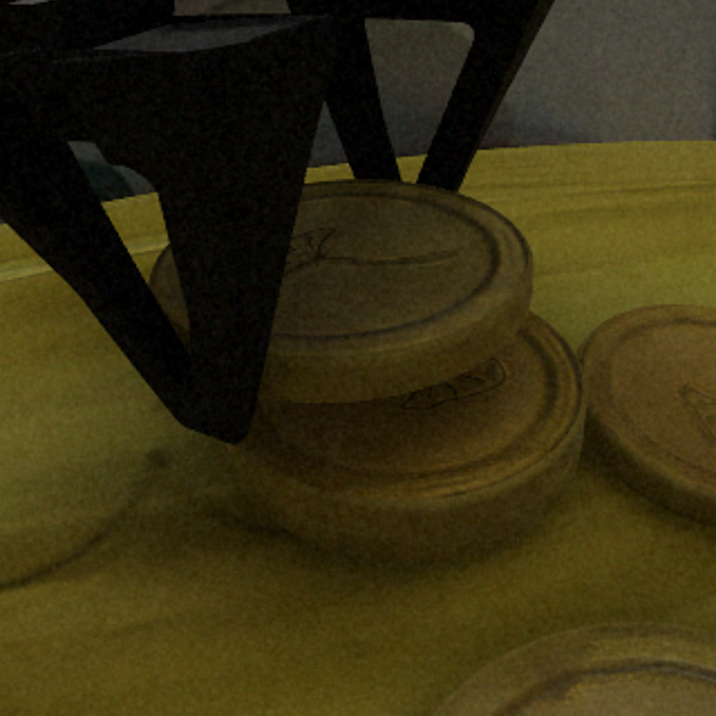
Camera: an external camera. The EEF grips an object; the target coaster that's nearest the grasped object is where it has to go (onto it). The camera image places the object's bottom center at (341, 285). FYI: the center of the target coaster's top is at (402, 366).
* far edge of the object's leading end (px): (344, 210)
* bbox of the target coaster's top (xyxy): [218, 276, 588, 505]
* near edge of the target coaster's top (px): (414, 507)
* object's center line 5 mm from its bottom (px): (340, 265)
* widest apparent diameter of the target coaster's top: 370 px
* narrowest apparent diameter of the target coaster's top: 228 px
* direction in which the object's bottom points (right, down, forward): [0.04, 0.78, 0.62]
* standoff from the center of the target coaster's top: 14.7 mm
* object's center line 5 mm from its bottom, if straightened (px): (340, 265)
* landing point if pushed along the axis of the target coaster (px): (345, 343)
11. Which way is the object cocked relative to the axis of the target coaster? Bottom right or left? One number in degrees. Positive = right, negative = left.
+1
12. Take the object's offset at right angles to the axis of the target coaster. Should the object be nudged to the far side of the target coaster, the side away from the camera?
No
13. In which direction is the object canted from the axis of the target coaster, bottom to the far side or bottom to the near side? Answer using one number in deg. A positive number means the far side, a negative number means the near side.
0
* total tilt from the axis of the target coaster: 1°
